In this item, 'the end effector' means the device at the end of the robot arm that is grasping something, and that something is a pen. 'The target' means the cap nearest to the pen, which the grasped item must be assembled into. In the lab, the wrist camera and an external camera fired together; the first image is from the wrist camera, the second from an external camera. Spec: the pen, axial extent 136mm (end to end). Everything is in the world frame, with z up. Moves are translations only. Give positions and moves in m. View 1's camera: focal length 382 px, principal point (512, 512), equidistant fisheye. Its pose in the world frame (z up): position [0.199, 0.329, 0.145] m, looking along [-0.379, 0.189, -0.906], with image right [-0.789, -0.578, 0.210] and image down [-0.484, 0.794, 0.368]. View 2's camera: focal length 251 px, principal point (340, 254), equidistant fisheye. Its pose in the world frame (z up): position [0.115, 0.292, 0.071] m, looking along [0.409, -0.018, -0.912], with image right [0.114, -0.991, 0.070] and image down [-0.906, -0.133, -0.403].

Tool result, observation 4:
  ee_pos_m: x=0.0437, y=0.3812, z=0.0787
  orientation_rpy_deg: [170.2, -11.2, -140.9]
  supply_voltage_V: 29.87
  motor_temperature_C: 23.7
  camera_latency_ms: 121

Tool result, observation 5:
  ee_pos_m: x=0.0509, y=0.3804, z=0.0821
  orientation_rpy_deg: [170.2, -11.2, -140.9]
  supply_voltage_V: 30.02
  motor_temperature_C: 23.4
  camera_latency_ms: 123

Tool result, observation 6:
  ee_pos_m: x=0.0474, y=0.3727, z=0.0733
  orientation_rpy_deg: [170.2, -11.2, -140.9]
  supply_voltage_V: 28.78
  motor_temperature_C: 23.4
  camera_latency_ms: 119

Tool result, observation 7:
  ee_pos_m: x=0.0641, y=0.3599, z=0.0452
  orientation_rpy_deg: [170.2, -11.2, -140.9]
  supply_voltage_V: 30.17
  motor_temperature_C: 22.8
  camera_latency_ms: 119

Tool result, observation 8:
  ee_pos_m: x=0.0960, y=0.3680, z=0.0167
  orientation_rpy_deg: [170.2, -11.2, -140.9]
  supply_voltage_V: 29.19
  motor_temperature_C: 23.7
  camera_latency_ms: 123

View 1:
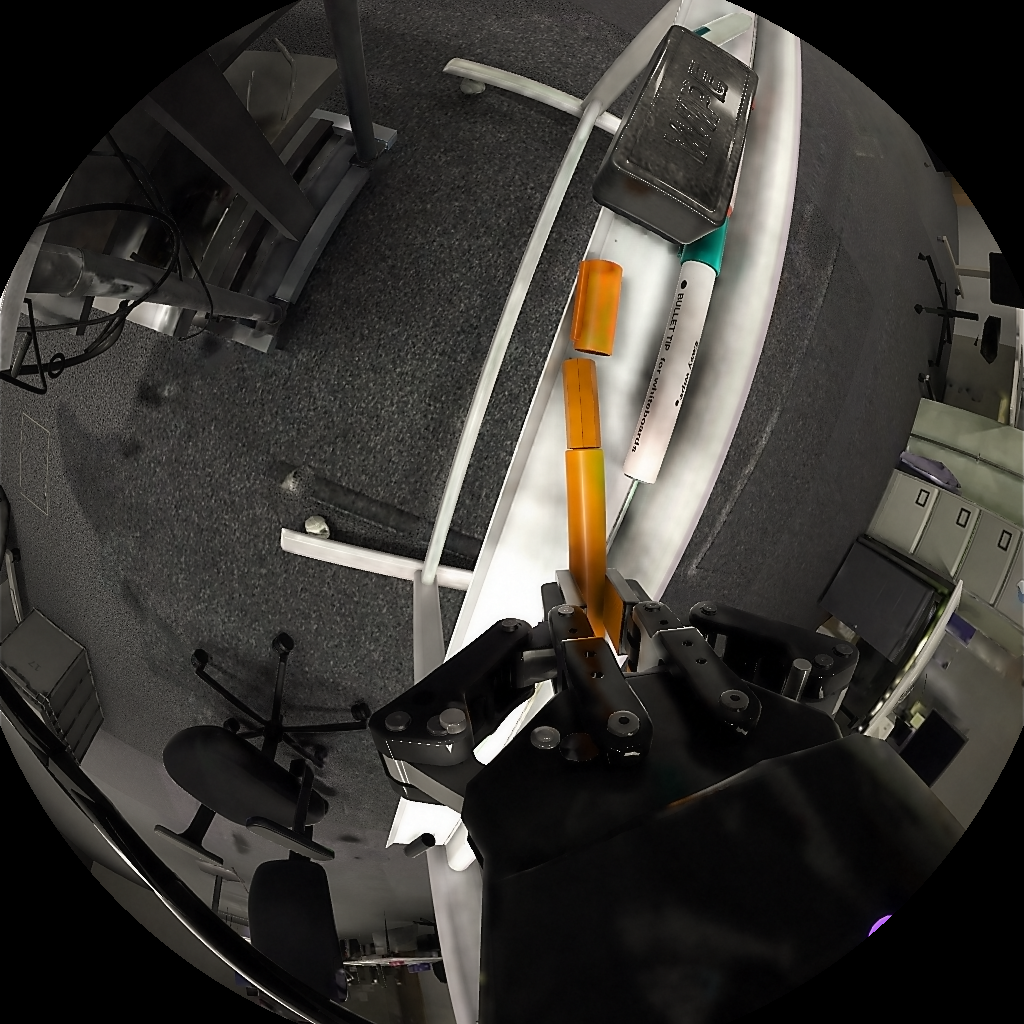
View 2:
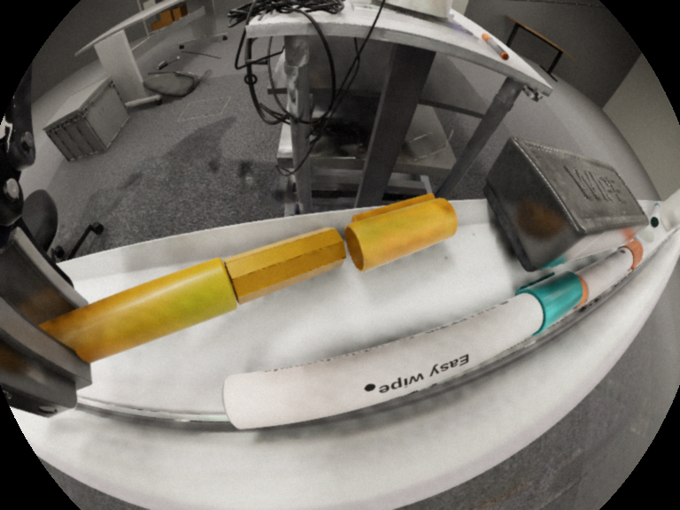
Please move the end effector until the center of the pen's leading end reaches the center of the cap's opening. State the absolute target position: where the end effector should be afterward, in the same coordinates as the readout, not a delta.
x=0.0947, y=0.3615, z=0.0194
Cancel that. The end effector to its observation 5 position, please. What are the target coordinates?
x=0.0509, y=0.3804, z=0.0821
